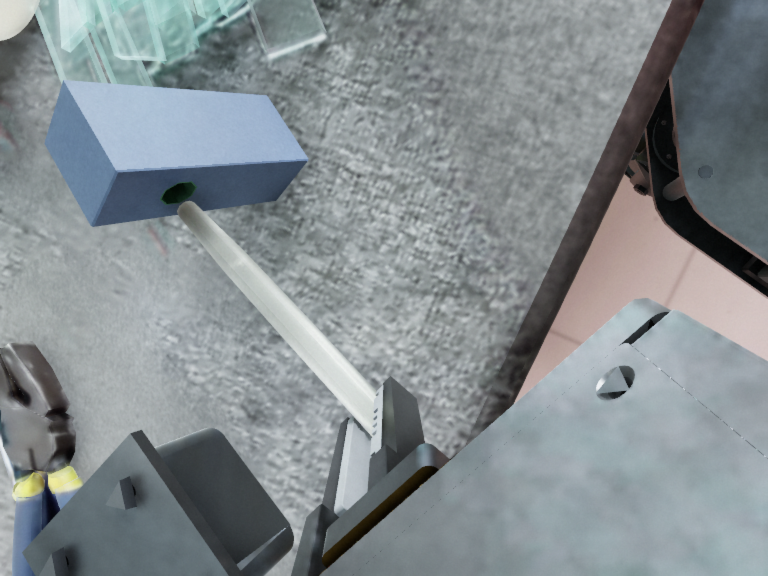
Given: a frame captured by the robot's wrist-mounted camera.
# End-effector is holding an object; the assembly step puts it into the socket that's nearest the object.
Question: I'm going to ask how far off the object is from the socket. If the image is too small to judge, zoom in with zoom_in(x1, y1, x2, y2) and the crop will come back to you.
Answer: zoom_in(130, 160, 250, 280)
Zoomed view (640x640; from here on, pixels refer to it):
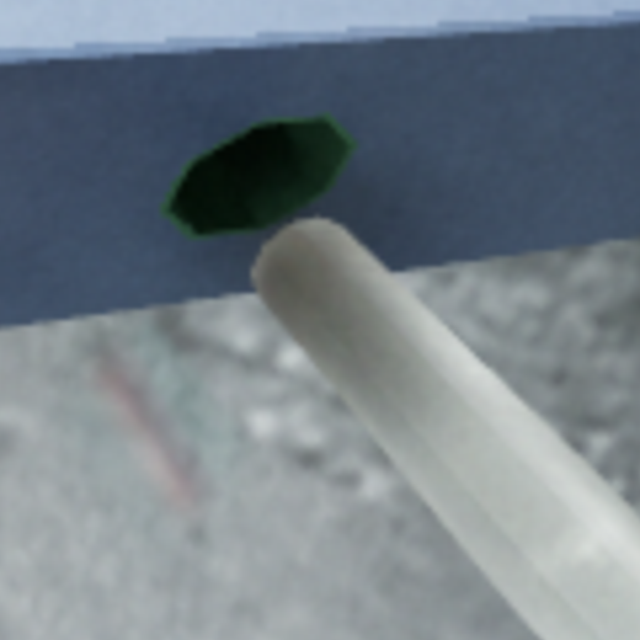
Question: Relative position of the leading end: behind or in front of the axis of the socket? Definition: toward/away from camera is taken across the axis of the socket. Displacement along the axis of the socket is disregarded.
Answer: behind
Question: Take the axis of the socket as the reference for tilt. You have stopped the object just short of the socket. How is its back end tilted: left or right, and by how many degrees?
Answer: Right, 11°
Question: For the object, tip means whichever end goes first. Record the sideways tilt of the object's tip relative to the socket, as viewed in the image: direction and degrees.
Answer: Left, 11°
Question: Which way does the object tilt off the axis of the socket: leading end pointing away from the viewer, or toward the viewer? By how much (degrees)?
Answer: 3 deg away
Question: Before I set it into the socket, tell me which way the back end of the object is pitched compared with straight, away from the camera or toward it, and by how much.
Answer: Toward the camera by 3°
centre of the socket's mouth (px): (260,177)
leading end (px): (291,251)
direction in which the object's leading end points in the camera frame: [-0.69, -0.71, 0.14]
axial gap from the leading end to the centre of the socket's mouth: 1.1 mm
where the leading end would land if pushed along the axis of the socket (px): (283,237)
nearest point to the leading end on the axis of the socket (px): (268,191)
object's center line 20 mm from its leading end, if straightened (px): (442,502)
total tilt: 11 deg
